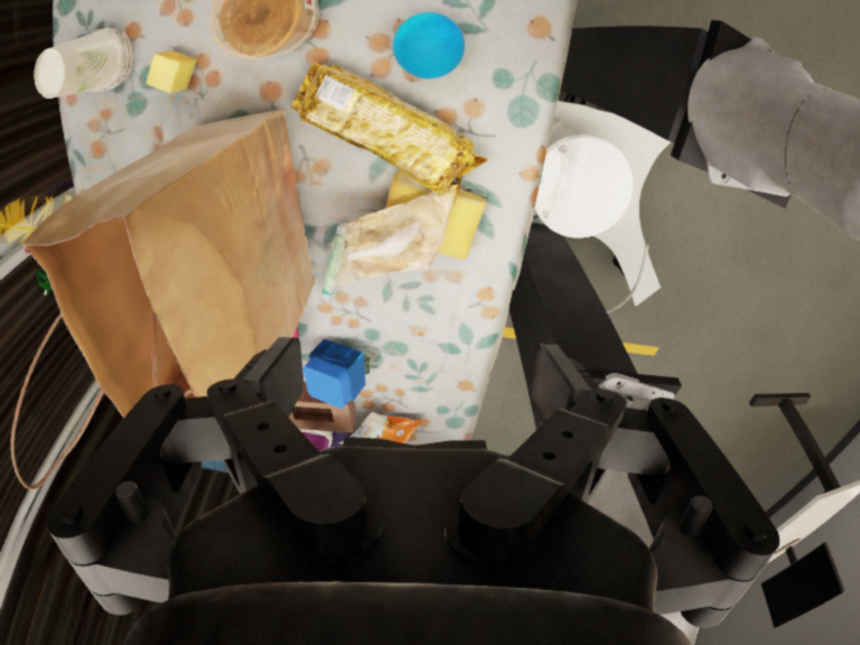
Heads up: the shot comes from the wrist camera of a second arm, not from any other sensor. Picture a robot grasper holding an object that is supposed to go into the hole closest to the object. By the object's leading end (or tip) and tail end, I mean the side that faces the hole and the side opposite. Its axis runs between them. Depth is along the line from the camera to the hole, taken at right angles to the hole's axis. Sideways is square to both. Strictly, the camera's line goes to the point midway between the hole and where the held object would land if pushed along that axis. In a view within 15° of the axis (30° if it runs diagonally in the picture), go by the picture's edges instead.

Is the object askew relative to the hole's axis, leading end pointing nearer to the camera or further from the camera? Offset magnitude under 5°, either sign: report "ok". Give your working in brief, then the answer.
If it were straight, the object would be seen about 56° from end-on
It's seen about 80° from end-on
Its tail end leans 80 - 56 = 24° further from the camera, so its leading end points nearer to the camera
So: Nearer

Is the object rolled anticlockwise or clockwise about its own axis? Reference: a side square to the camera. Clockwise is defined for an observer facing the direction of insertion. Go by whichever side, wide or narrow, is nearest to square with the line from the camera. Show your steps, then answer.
Across its leading end, its midline runs from (287, 431) to (327, 438)
Square to the camera, that would run from (286, 429) to (328, 439)
So it's rolled about 16° anticlockwise
So: Anticlockwise

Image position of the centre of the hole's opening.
(312, 414)

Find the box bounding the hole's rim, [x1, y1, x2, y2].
[290, 406, 334, 422]

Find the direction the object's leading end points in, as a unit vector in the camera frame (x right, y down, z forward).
[0.11, -0.87, 0.47]

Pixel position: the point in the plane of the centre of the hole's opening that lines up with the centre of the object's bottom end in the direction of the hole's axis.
(311, 416)

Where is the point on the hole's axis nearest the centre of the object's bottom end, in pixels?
(307, 432)
